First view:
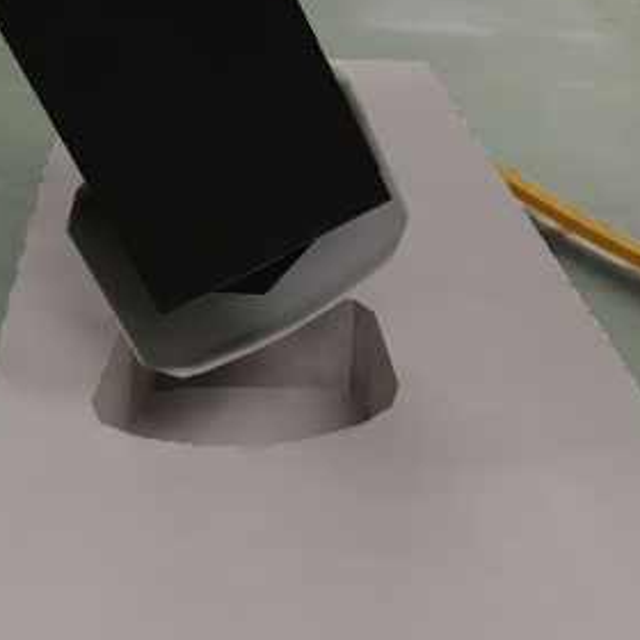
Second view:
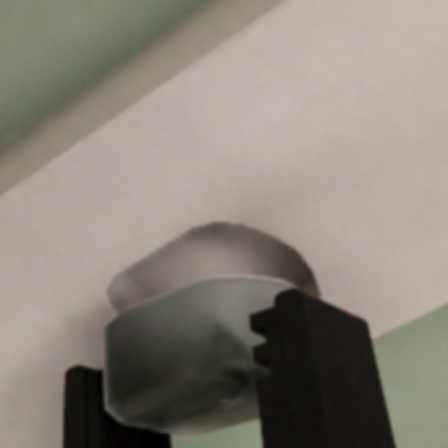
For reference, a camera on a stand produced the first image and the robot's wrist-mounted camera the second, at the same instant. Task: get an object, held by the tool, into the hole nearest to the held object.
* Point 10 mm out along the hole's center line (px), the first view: [247, 239]

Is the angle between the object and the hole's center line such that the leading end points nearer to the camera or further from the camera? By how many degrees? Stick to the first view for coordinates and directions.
9 degrees nearer

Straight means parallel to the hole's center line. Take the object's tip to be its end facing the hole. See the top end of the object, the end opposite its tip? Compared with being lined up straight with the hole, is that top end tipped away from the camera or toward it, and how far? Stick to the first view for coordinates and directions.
Away from the camera, 9 degrees.

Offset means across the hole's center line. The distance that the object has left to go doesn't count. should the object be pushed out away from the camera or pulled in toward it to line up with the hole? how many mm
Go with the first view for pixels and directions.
pushed out away from the camera, 2.1 mm
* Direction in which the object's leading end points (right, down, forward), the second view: [-0.08, -0.90, 0.43]
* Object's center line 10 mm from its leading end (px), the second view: [221, 375]
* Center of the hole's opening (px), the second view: [217, 296]
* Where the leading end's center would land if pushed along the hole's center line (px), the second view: [218, 277]
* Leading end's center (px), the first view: [284, 296]

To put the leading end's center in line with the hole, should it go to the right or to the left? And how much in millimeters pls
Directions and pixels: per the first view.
2.9 mm left

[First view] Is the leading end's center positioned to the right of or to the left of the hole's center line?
Right
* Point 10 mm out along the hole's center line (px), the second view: [212, 342]
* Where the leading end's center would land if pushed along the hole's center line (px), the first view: [281, 374]

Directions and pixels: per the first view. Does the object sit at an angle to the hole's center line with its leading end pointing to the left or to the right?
Right

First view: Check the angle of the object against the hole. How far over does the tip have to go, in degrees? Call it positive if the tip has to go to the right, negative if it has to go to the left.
-29°
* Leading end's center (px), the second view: [215, 305]
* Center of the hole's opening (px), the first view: [245, 361]
